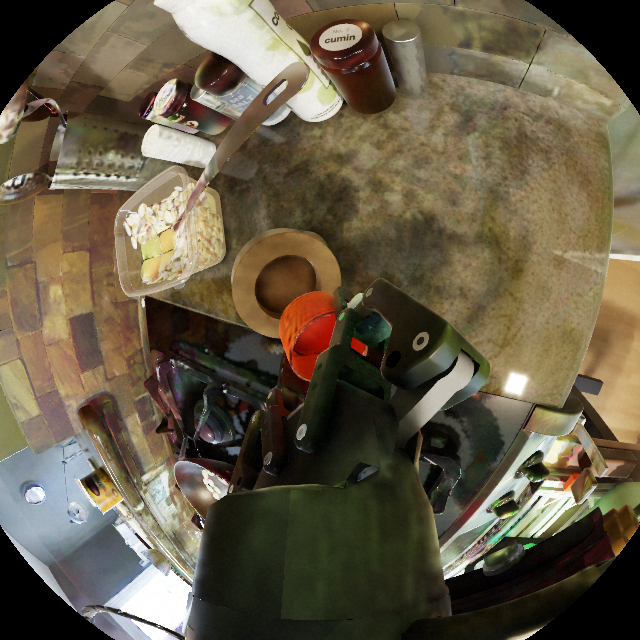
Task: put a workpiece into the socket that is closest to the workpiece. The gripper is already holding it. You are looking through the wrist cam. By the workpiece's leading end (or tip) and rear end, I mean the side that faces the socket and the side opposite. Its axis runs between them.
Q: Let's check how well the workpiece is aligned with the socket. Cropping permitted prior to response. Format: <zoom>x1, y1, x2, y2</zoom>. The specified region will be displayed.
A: <zoom>210, 240, 380, 410</zoom>
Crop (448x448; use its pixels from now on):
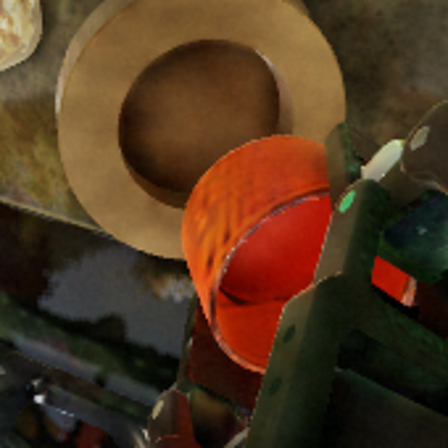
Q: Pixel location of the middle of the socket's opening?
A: (208, 128)
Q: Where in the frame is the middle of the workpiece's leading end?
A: (270, 218)
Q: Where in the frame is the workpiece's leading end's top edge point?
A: (271, 134)
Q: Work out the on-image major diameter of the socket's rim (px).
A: 181 px
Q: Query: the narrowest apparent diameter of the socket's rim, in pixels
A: 166 px
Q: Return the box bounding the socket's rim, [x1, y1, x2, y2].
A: [118, 39, 294, 211]
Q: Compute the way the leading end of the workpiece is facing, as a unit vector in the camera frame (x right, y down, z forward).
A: [-0.36, -0.48, 0.80]
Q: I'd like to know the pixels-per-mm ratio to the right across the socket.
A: 3.4
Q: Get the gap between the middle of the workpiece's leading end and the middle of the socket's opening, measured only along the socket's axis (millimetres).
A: 25 mm
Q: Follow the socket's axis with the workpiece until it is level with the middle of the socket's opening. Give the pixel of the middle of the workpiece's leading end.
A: (245, 183)
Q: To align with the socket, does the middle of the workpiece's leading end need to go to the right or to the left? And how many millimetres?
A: Left, 11 mm
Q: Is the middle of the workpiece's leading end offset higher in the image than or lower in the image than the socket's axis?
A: Lower
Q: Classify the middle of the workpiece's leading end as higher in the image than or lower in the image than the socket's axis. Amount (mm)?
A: Lower, 19 mm
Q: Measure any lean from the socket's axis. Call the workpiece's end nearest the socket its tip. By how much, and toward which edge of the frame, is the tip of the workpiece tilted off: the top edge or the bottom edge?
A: 4° toward the top edge
